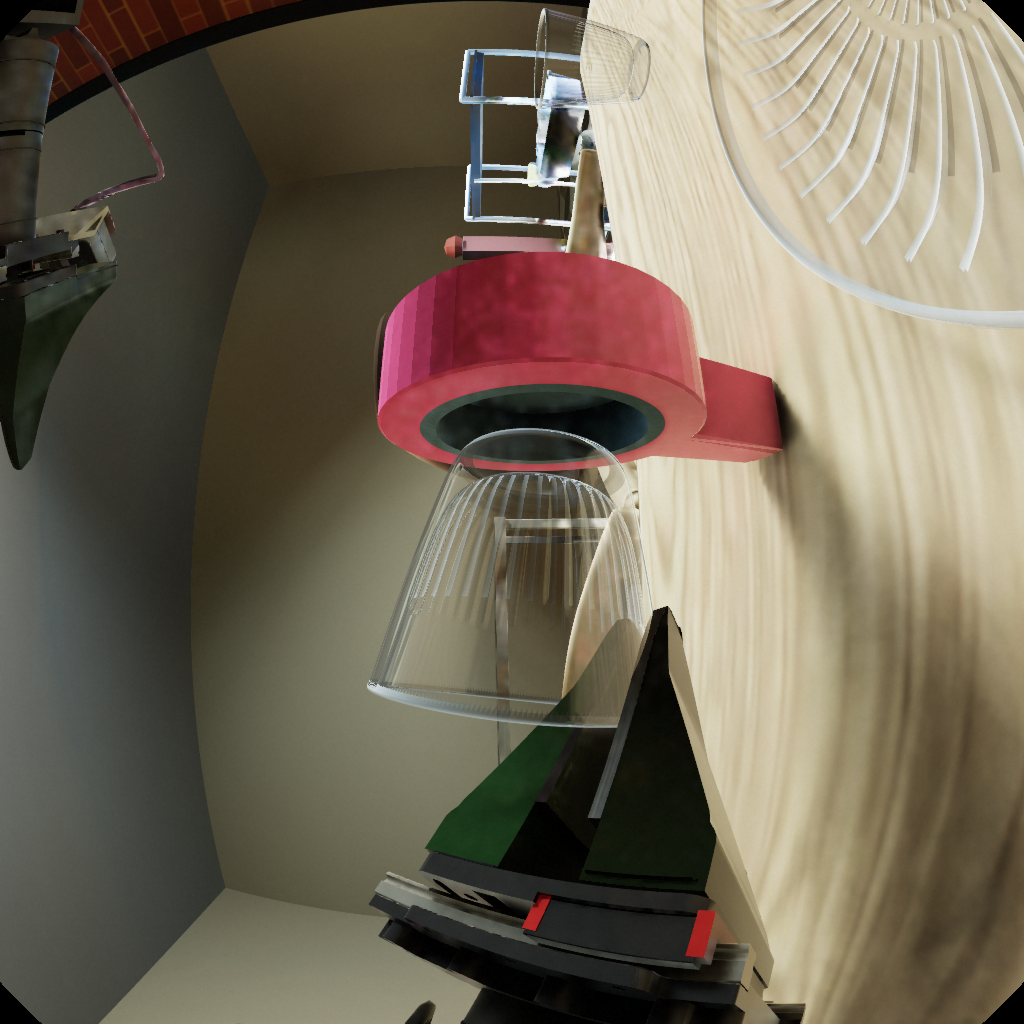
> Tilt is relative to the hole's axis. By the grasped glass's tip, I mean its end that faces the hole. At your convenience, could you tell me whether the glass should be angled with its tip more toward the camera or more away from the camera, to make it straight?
Toward
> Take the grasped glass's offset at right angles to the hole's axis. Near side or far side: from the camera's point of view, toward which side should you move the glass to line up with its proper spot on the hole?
Near side
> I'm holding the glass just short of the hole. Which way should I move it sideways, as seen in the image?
Right.
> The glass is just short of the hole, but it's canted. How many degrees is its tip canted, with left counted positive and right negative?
-5.9°
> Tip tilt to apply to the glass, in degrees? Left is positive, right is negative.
+5.9°
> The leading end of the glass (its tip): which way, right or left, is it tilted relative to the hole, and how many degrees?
Right, 5.9°
